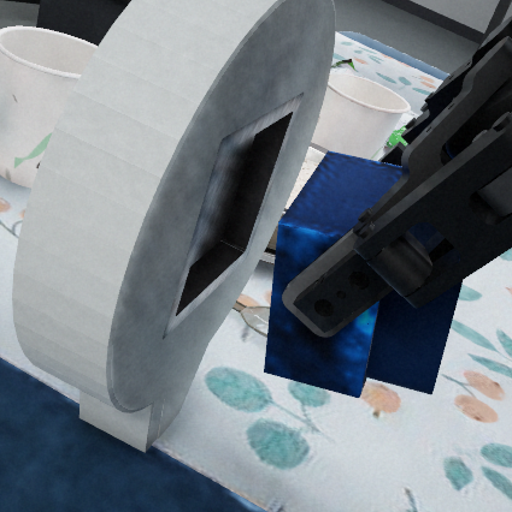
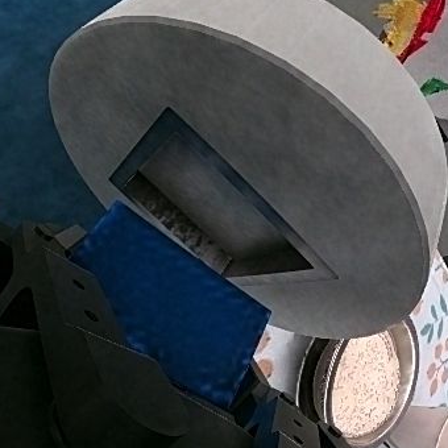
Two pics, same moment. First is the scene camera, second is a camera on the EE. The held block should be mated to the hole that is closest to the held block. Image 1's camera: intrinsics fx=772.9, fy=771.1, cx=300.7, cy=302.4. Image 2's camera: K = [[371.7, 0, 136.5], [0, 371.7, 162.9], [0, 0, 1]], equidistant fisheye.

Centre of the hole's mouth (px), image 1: [236, 210]
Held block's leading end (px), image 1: [297, 258]
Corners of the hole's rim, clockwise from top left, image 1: [224, 153], [293, 110], [245, 251], [174, 317]
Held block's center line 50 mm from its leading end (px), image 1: [428, 291]
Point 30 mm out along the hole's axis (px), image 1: [309, 245]
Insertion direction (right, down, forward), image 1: [-0.89, -0.44, 0.12]
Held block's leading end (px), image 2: [161, 283]
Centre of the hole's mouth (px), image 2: [204, 222]
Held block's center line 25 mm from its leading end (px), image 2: [126, 336]
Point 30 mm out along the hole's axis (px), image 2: [157, 282]
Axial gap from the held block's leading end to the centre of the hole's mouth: 27.0 mm
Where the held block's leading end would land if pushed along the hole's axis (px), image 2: [200, 232]
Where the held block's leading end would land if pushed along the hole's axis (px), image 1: [233, 228]
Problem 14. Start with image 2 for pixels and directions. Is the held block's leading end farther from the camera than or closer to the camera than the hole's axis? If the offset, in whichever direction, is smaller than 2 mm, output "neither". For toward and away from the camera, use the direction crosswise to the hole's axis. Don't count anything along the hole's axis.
Farther
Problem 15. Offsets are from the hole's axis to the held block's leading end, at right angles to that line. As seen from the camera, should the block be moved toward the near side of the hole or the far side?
near
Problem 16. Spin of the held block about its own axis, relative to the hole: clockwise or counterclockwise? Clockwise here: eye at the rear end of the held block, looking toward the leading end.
Counterclockwise
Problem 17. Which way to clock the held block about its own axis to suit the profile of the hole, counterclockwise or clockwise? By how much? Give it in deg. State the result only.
Clockwise, 6 degrees
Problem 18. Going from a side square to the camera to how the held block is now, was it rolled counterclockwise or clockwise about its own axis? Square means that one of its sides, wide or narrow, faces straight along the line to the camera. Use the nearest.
Clockwise
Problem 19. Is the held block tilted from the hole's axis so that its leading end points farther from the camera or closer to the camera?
Farther
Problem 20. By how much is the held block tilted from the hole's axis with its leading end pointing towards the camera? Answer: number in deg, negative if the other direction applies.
-10
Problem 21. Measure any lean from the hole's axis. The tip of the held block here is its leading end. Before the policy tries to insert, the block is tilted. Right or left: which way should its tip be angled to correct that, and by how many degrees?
Right, 6 degrees
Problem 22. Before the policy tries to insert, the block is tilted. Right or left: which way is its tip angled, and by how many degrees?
Left, 6 degrees
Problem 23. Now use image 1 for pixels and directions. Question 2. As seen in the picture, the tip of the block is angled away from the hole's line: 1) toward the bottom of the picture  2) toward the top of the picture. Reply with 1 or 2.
1
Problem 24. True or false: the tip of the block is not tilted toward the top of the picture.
True
